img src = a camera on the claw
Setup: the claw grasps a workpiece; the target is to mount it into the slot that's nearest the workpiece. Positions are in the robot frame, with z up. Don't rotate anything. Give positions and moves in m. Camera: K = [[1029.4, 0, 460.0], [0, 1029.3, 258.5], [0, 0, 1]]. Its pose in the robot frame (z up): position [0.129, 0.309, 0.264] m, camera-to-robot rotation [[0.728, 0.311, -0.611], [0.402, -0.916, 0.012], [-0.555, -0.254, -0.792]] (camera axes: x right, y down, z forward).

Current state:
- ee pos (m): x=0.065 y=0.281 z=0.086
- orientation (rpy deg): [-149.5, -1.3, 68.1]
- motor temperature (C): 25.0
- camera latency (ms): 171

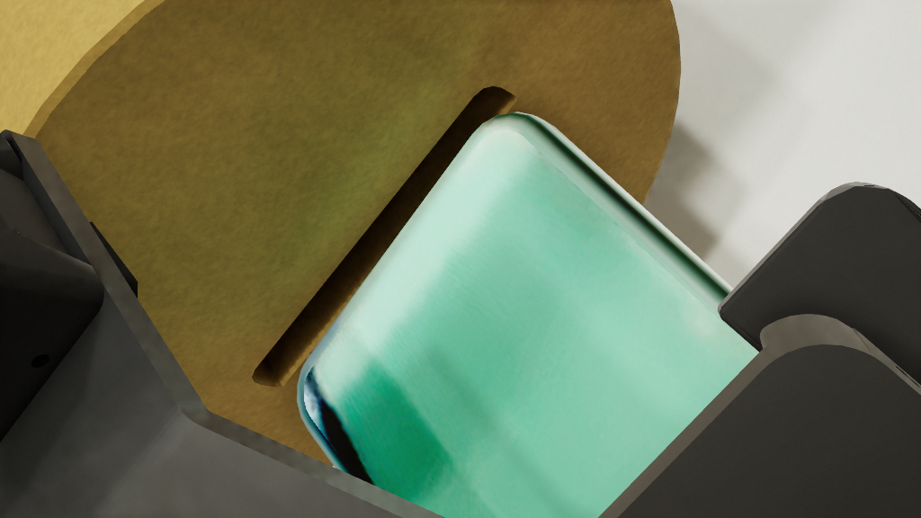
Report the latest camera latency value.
171 ms
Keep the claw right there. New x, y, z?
x=0.065 y=0.281 z=0.086
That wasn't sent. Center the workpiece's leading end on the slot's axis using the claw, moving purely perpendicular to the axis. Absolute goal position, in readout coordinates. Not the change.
x=0.064 y=0.279 z=0.085
